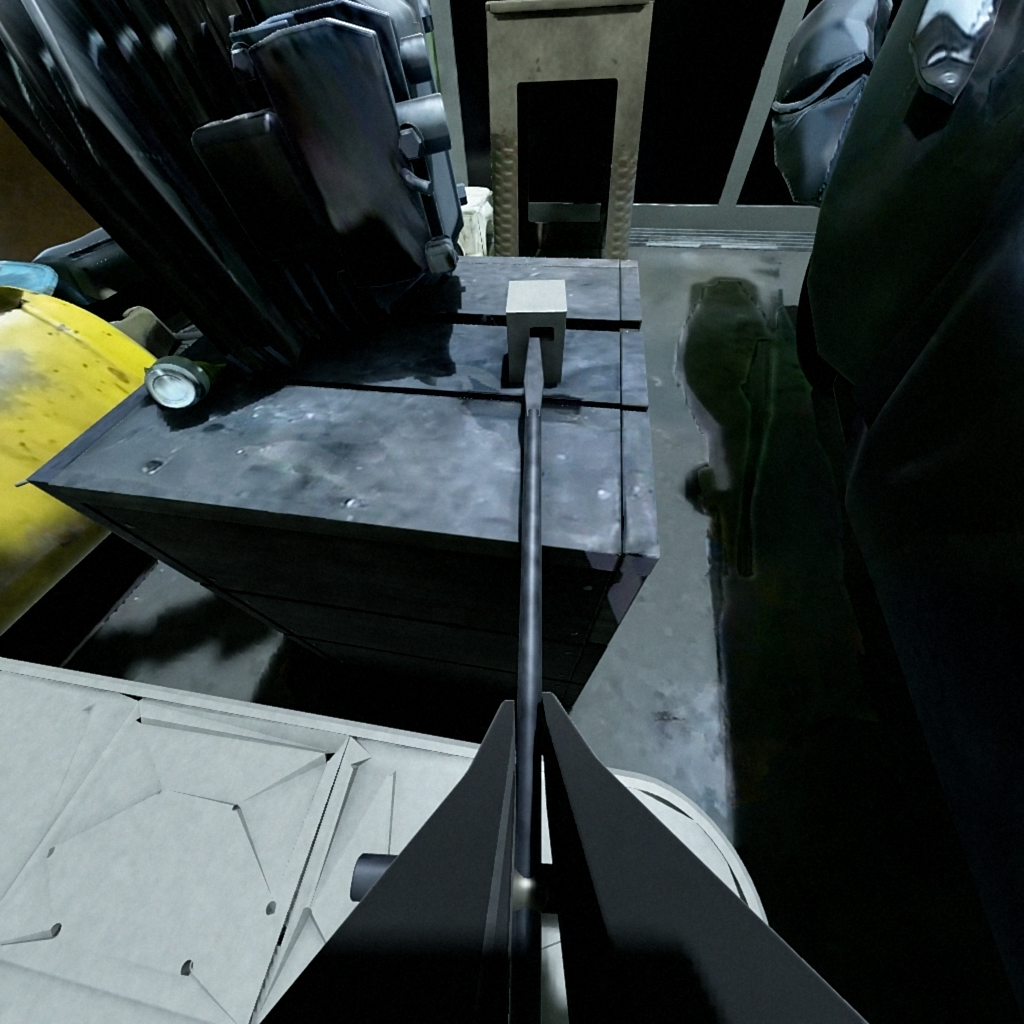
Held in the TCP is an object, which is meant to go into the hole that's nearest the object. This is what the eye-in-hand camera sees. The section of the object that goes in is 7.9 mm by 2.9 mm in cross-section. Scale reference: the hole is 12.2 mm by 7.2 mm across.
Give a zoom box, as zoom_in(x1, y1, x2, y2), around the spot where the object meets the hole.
zoom_in(490, 300, 590, 400)
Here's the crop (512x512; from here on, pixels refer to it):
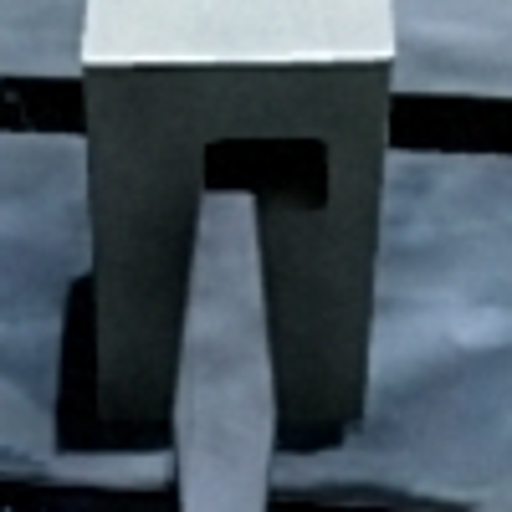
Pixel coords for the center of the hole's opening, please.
(265, 176)
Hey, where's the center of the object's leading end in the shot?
(226, 195)
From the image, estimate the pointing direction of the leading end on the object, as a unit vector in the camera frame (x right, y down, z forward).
[0.04, -0.88, 0.46]
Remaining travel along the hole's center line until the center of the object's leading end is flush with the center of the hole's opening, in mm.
3.3 mm
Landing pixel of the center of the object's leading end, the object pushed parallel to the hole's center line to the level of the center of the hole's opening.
(227, 177)
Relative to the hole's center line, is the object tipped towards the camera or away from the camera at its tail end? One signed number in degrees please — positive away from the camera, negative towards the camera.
+8.3
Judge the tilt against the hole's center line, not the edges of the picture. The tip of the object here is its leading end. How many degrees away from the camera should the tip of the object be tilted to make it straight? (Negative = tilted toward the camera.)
8.3°
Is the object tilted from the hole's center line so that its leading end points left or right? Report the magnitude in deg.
Left, 0.3°
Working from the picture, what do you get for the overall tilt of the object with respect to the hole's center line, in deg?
8.3°
